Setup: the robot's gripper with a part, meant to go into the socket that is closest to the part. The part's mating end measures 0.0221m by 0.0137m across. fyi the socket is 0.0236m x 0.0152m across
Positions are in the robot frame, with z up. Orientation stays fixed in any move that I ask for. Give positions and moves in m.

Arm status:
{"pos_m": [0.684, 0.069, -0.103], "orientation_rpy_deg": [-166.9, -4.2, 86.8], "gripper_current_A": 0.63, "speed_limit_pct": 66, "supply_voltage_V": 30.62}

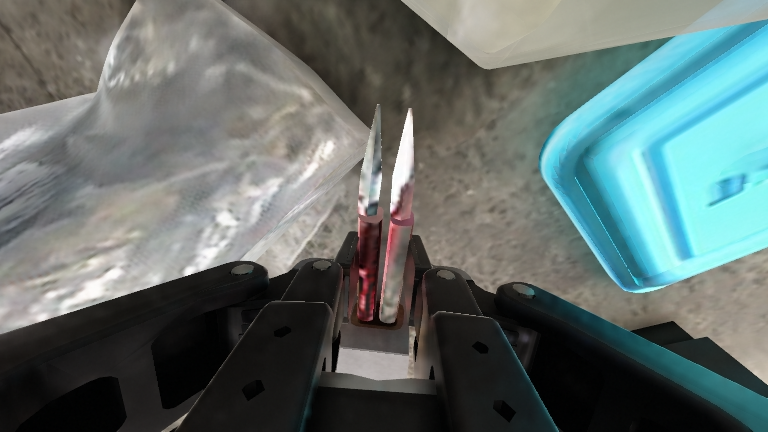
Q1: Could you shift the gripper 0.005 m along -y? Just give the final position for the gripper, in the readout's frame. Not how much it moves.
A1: [0.684, 0.064, -0.103]
